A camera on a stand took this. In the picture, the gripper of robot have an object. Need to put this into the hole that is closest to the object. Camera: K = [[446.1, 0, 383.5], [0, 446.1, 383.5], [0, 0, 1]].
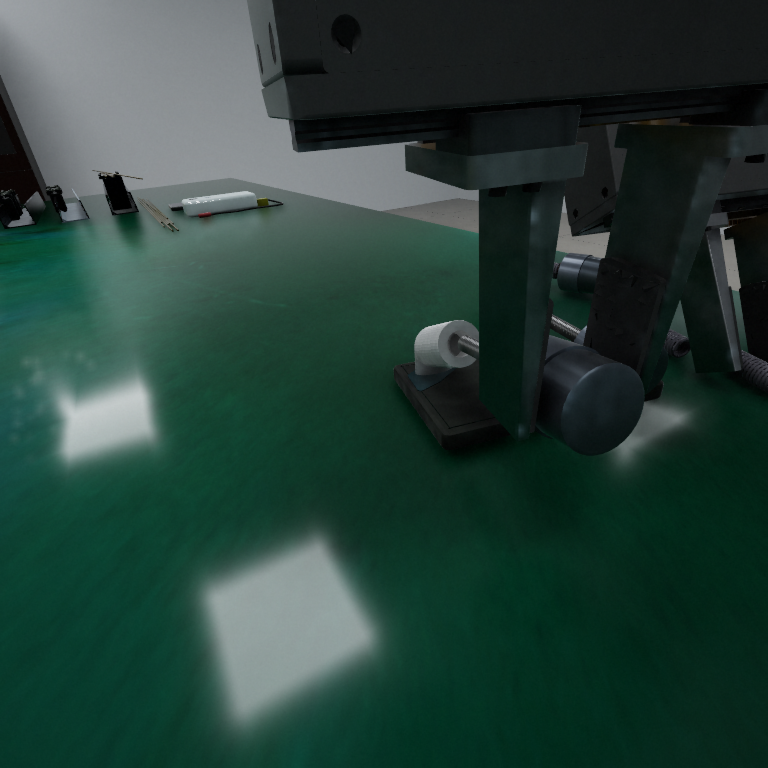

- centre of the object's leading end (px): [465, 343]
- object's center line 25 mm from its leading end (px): [490, 356]
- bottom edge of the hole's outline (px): [461, 357]
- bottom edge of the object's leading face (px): [464, 351]
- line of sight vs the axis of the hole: 23 deg
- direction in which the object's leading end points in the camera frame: [-0.28, -0.30, 0.91]
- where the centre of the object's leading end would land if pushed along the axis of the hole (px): [460, 344]
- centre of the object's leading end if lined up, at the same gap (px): [465, 343]
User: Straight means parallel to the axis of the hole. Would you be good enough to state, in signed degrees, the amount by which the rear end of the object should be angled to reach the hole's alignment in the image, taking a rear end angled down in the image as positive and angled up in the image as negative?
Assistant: -15°
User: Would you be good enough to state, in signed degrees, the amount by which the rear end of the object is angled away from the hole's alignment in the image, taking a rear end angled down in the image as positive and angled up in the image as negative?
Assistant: +15°
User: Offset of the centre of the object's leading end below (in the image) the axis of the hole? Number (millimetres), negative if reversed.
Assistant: 0.0
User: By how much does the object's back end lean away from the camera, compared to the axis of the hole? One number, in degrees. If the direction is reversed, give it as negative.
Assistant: +1
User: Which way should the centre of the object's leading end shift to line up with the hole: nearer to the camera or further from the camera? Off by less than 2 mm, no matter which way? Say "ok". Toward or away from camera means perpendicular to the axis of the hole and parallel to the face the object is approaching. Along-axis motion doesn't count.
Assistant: ok
